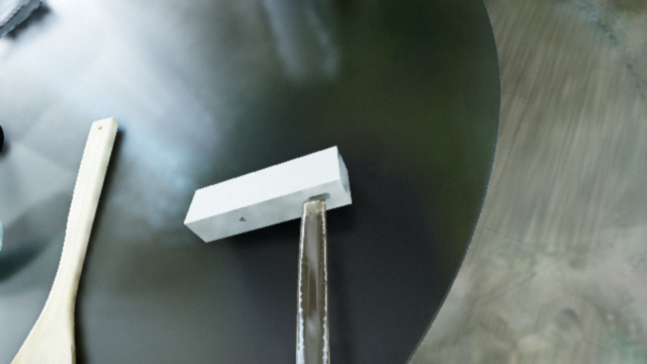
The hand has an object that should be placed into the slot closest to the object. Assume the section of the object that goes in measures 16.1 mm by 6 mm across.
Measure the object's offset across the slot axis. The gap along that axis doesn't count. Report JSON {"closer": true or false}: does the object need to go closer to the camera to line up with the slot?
{"closer": false}

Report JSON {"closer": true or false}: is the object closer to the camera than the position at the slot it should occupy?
{"closer": true}

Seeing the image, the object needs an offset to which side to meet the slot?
The right

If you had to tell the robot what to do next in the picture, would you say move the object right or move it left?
I'd say move it right.

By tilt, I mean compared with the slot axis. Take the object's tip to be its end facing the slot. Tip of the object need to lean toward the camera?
Yes

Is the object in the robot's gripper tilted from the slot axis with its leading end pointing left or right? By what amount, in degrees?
right, 1°

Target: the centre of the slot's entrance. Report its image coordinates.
[319, 198]

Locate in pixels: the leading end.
[314, 201]

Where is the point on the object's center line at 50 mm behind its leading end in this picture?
[313, 262]

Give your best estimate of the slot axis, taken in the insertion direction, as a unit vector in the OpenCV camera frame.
[-0.03, -0.70, 0.71]

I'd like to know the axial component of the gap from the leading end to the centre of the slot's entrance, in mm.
4.7 mm

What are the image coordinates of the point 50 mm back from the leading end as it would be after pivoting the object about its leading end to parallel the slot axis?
[315, 268]

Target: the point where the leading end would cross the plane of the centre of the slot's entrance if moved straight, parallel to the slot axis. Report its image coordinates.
[314, 196]

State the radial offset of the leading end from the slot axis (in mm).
4.2 mm

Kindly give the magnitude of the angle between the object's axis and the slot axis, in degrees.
6°
